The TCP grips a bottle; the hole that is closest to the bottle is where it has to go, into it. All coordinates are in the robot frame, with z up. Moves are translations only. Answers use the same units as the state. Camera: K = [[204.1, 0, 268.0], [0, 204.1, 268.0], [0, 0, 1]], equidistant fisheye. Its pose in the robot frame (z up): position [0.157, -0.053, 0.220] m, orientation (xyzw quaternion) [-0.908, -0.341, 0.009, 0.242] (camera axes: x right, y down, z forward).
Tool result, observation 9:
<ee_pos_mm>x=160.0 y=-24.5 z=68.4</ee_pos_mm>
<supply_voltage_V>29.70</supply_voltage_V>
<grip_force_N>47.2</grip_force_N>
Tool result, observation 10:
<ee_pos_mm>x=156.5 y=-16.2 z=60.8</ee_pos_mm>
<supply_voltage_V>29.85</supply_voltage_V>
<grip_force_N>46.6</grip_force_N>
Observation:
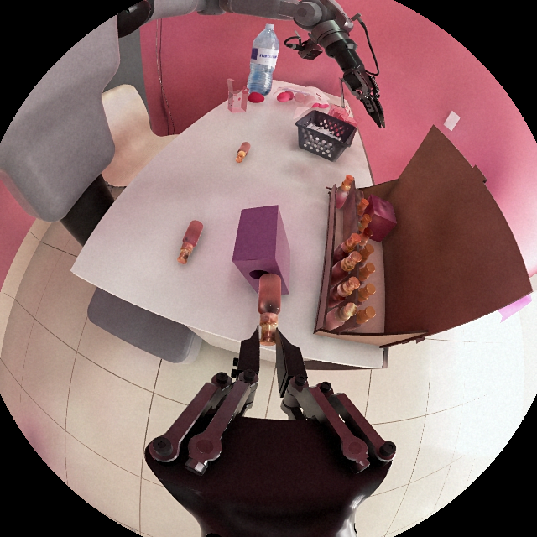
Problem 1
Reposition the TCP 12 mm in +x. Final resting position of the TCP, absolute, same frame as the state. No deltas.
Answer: x=168.5 y=-16.2 z=60.8

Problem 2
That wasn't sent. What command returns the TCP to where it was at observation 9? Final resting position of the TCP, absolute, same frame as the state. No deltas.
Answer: x=160.0 y=-24.5 z=68.4
